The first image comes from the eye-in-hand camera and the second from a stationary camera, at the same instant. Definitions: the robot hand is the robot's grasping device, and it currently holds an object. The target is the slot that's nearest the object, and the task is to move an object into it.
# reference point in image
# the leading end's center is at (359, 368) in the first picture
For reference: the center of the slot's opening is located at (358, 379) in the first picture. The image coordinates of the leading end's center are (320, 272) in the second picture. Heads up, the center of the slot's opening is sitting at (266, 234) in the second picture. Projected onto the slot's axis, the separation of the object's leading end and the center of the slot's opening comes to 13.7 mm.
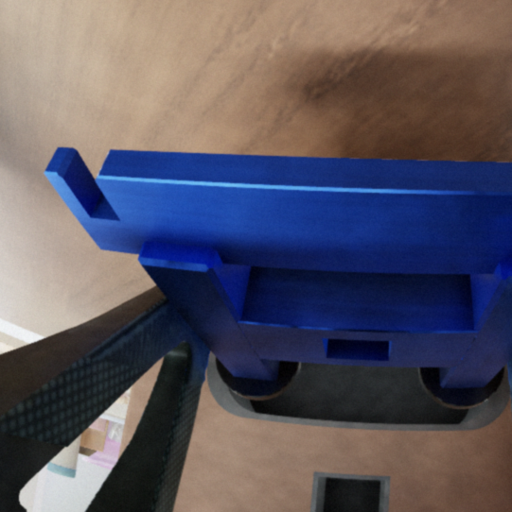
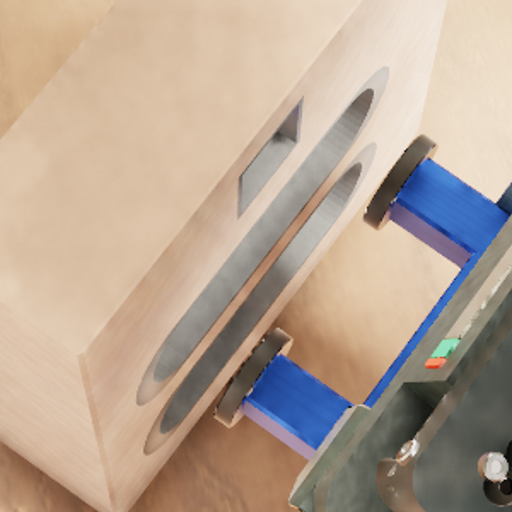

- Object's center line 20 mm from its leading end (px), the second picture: (400, 329)
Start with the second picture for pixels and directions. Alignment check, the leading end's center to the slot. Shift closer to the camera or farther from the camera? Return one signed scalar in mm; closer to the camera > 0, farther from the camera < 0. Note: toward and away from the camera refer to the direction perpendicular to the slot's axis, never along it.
0.5
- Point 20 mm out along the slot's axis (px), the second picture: (346, 288)
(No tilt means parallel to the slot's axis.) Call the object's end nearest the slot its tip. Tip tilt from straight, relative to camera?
3.6° toward the camera.
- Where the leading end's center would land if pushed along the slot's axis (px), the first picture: (359, 378)
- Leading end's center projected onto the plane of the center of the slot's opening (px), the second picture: (265, 236)
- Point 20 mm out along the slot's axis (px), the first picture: (358, 365)
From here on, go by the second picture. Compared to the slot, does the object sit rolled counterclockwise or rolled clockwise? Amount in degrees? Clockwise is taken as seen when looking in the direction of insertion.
Counterclockwise, 0.6°
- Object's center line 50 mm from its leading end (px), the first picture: (358, 287)
